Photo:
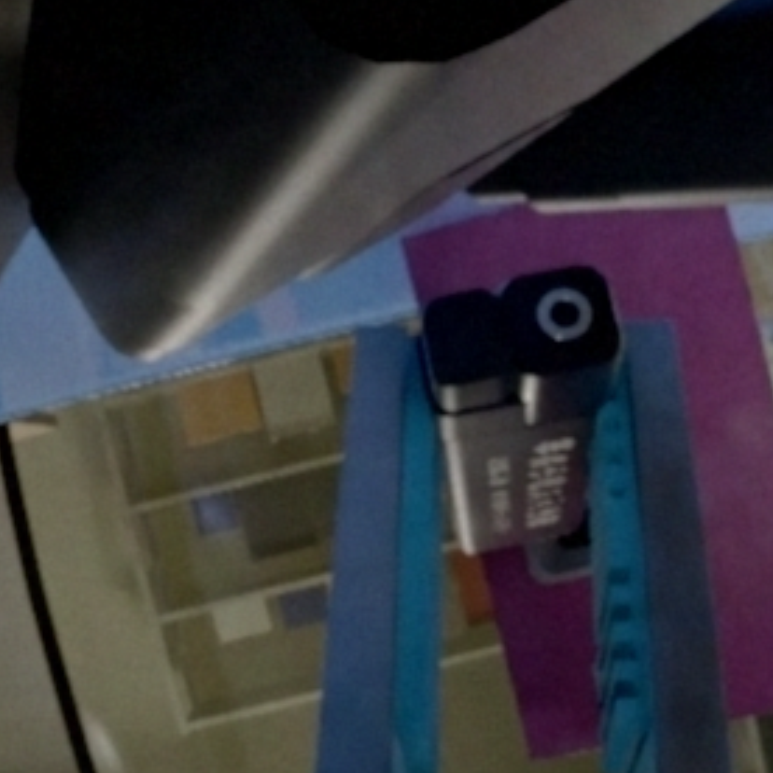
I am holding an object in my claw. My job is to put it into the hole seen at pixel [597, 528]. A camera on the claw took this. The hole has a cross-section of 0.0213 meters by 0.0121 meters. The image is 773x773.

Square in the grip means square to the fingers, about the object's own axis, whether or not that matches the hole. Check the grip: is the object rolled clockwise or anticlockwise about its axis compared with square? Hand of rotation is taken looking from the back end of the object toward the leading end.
anticlockwise
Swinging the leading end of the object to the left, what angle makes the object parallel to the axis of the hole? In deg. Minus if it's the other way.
-7
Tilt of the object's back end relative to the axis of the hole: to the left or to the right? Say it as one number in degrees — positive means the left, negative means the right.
-7
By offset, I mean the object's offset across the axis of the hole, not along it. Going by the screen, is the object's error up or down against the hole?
The error is up on the screen.
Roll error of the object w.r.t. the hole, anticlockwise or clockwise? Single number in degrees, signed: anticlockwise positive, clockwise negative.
-1
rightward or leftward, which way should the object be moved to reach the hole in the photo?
rightward
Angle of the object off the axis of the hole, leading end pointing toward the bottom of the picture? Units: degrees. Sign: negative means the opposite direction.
+20
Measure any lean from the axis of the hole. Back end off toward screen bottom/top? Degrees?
Toward screen top, 20°
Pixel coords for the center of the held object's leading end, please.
[515, 511]
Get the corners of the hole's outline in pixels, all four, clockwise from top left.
[526, 507], [652, 477], [668, 549], [544, 577]
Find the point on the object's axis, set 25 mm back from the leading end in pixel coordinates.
[515, 470]
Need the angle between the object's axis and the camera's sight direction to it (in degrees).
13
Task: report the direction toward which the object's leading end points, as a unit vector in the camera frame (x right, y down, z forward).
[0.06, 0.26, 0.96]
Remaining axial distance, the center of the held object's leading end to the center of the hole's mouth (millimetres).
Hard to tell from nearly end-on: roughly 0 to 12 mm. A side view would help.
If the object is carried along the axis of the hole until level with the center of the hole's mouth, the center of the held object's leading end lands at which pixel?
[519, 508]
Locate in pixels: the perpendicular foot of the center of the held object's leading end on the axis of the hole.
[596, 532]
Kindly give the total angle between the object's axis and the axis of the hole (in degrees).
21
